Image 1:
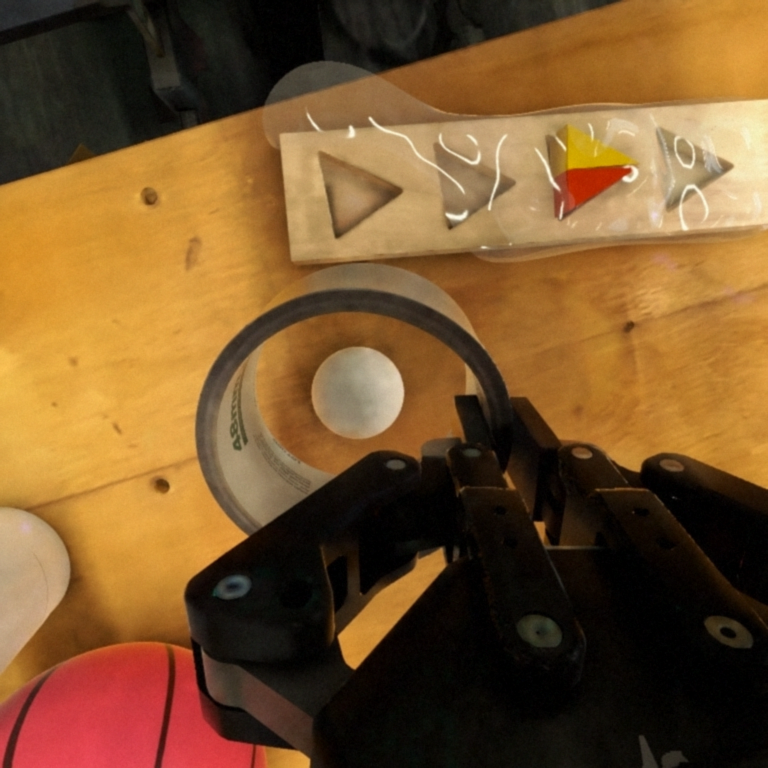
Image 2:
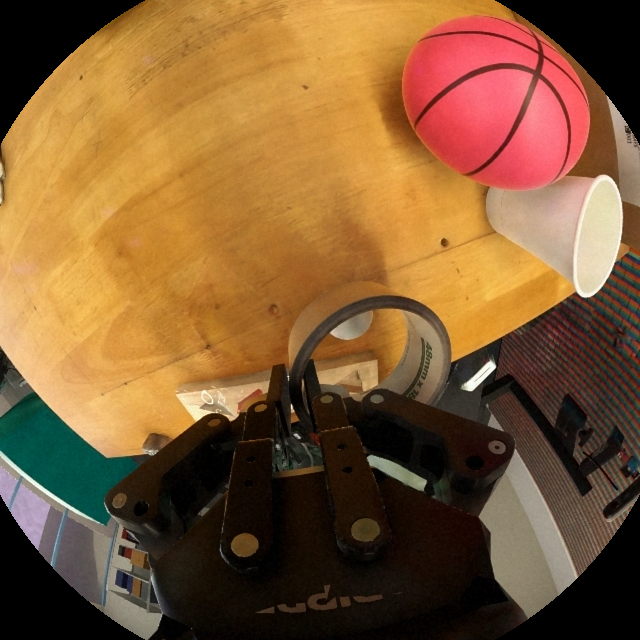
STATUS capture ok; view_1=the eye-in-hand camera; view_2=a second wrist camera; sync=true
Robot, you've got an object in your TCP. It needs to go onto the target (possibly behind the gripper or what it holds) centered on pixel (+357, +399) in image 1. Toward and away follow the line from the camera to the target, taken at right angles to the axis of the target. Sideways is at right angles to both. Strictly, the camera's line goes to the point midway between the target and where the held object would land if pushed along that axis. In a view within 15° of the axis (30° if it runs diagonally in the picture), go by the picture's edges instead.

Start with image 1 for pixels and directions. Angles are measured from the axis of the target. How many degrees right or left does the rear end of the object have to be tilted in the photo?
3° right.

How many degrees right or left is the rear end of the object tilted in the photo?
3° left.

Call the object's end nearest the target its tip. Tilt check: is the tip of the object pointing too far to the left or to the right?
right

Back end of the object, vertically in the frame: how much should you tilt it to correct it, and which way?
14°, up

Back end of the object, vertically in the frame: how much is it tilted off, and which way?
14°, down

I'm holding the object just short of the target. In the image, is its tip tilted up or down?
Up

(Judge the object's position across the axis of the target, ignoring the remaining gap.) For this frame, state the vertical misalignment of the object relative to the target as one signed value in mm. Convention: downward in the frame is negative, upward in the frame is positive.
+7.5 mm

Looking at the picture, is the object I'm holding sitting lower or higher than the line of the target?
higher
